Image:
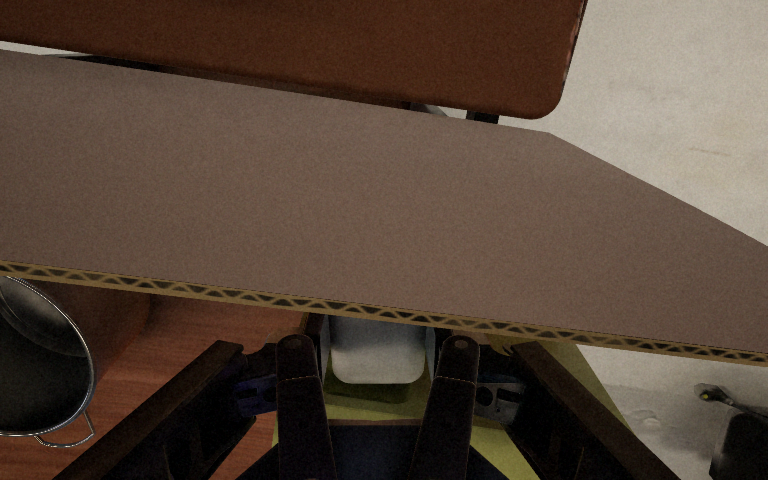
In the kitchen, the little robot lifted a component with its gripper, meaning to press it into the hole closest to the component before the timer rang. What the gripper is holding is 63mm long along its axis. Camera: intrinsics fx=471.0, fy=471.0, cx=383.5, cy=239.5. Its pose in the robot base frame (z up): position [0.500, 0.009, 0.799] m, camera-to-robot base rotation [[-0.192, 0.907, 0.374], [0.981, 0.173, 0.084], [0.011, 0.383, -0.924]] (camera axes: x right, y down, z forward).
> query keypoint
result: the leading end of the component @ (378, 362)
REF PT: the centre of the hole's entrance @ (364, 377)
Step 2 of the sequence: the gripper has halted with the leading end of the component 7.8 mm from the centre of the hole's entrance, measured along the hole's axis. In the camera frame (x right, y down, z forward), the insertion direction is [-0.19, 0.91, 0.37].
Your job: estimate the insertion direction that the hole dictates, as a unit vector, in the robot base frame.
[1.00, 0.00, 0.00]
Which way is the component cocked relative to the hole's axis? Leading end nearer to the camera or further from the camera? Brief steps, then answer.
Leading end at (378, 362)
20 mm back along its center line: (378, 329)
If it were straight, that would be at (387, 323)
The difference has a component of 6.5 px nearer to the camera
At about 1.32 px/mm, that's 6.5 / 1.32 = 4.9 mm
Its rear end leans asin(4.9 / 20) = 14° that way, so its leading end points further from the camera
Final answer: Further
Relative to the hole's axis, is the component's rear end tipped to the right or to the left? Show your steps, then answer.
Leading end at (378, 362)
20 mm back along its center line: (378, 329)
If it were straight, that would be at (387, 323)
The difference has a component of 7.6 px to the left
At about 2.44 px/mm, that's 7.6 / 2.44 = 3.1 mm
Its rear end leans asin(3.1 / 20) = 9° that way, so its leading end points to the right
Final answer: Left
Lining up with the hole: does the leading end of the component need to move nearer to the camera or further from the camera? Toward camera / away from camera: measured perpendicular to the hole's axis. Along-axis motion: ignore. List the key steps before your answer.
Leading end at (378, 362), hole at (364, 377)
Gap along the axis ≈ 7.8 mm
Pushed straight in, it lands at (375, 376)
Its miss has a component of 3.6 px further from the camera
Scale that way ≈ 1.48 px/mm
Offset = 3.6 / 1.48 = 2.4 mm
Final answer: Nearer
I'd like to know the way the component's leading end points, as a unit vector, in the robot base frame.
[0.96, 0.19, -0.23]
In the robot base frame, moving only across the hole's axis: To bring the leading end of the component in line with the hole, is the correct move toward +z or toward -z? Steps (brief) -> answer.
Move to the right ≈ -4.3 mm, along [0.00, 0.99, 0.13]
Move further from the camera ≈ -2.4 mm, along [0.00, 0.13, -0.99]
z: -4.3 × 0.13 + -2.4 × -0.99 = 1.8 mm
Final answer: +z
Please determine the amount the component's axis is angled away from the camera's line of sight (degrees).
40°
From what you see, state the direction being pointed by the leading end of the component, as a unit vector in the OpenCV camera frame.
[0.00, 0.81, 0.58]
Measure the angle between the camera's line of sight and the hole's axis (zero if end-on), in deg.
52°
